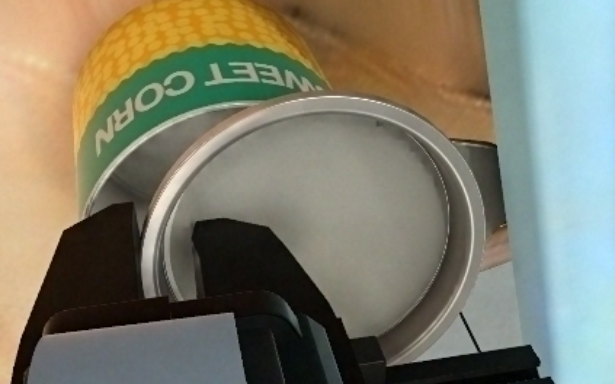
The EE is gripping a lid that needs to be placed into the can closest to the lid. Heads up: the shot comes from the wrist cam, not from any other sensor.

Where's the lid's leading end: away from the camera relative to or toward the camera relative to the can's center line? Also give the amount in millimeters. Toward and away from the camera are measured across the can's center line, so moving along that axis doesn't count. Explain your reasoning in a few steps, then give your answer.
Leading end at (307, 237), can at (237, 239)
Gap along the axis ≈ 7.7 mm
Pushed straight in, it lands at (297, 213)
Its miss has a component of 4.5 px toward the camera
Scale that way ≈ 4.04 px/mm
Offset = 4.5 / 4.04 = 1.1 mm
Answer: toward, 1.1 mm
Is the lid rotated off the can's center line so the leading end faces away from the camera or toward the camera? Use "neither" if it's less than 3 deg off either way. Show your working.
If it were straight, the lid would be seen about 41° from end-on
It's seen about 32° from end-on
Its rear end leans 41 - 32 = 9° toward the camera, so its leading end points away from the camera
Answer: away
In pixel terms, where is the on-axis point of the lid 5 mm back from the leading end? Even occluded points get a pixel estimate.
(313, 251)
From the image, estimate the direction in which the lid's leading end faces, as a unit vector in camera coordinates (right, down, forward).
[-0.16, -0.43, 0.89]
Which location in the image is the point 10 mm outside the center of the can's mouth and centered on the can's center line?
(247, 272)
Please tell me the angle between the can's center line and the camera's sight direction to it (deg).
39 deg
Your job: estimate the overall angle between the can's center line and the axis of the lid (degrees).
9 deg
